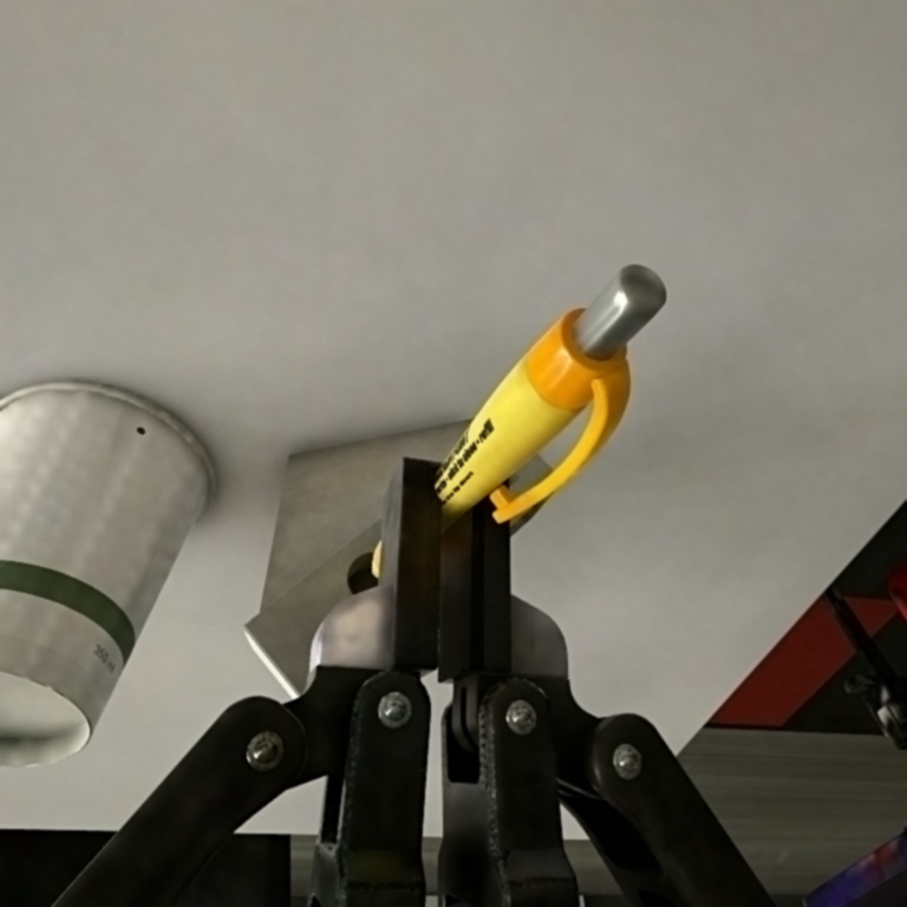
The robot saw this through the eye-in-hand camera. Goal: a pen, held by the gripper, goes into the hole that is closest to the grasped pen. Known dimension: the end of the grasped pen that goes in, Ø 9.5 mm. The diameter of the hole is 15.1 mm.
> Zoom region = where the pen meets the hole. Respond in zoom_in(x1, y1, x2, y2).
zoom_in(310, 510, 430, 630)
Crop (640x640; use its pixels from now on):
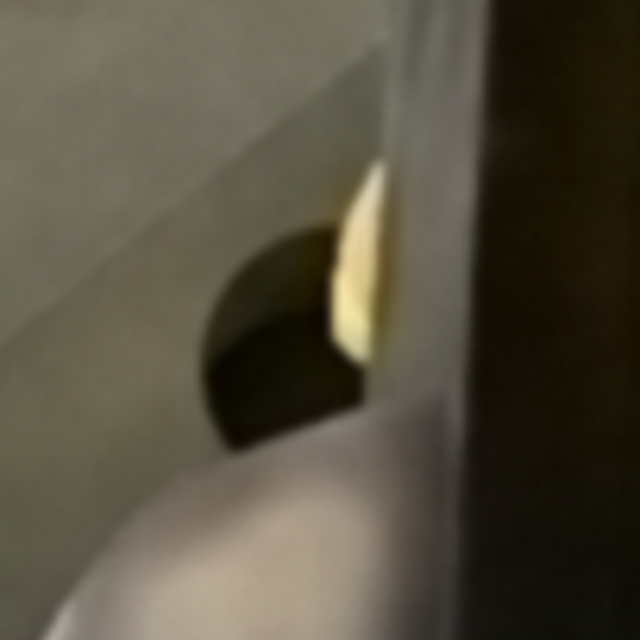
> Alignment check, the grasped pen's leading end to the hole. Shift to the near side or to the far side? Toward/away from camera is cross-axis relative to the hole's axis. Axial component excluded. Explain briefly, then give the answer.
Leading end at (372, 325), hole at (344, 363)
Gap along the axis ≈ 1.4 mm
Pushed straight in, it lands at (370, 332)
Its miss has a component of 37.2 px to the far side
Scale that way ≈ 18.62 px/mm
Offset = 37.2 / 18.62 = 2.0 mm
Answer: near side
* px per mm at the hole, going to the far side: 18.7
